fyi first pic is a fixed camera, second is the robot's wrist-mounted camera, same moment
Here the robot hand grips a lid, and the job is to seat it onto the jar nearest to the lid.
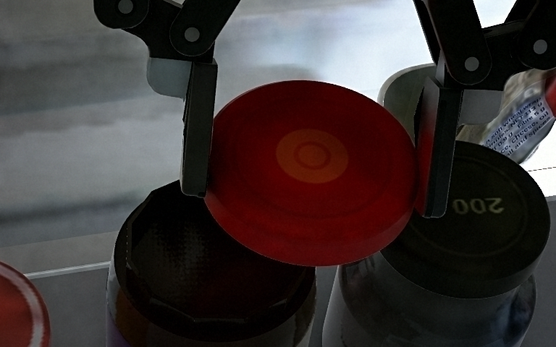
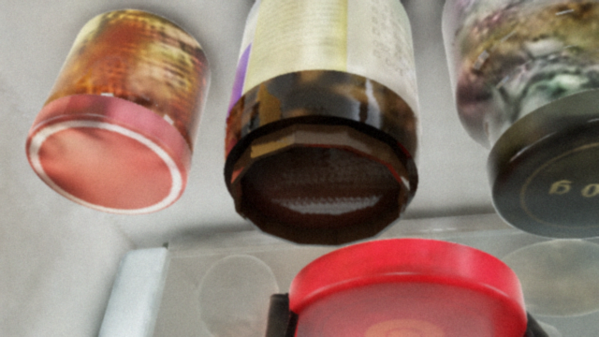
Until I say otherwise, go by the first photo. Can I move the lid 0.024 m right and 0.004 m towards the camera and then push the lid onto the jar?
Not yet. That move goes the wrong way. Move the lid 0.024 m left and 0.004 m towards the camera. Then push it straight on.
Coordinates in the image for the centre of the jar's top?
(216, 243)
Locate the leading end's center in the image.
(307, 180)
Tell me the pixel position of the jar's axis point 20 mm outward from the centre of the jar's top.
(221, 203)
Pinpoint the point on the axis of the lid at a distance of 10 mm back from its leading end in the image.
(311, 157)
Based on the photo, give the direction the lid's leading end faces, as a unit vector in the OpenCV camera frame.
[-0.10, 0.65, 0.75]
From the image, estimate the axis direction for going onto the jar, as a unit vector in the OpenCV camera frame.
[-0.11, 0.64, 0.76]
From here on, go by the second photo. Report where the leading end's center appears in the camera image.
(401, 298)
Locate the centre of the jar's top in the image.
(319, 201)
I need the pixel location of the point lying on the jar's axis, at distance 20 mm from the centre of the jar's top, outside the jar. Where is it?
(316, 256)
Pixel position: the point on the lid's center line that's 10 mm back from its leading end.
(403, 332)
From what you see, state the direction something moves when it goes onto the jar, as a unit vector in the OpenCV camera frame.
[0.06, -0.77, 0.63]
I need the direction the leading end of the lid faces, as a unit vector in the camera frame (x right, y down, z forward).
[0.06, -0.77, 0.64]
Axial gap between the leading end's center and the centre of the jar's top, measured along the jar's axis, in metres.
0.032 m
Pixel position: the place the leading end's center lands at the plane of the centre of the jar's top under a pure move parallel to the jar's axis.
(395, 205)
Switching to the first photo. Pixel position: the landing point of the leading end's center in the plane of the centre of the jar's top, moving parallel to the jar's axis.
(295, 245)
